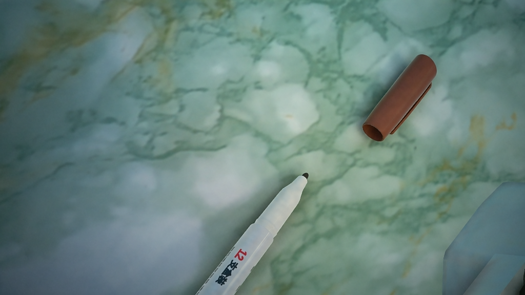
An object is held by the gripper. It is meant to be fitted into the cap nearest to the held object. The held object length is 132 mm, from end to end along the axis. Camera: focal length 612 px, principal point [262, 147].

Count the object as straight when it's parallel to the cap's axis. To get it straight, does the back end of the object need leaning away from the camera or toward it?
Away from the camera
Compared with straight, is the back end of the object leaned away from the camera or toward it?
Toward the camera
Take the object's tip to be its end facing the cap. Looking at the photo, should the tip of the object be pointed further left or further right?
It should be pointed further right.
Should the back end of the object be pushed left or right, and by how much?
Left, 2°
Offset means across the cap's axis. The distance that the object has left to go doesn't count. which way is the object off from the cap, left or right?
left
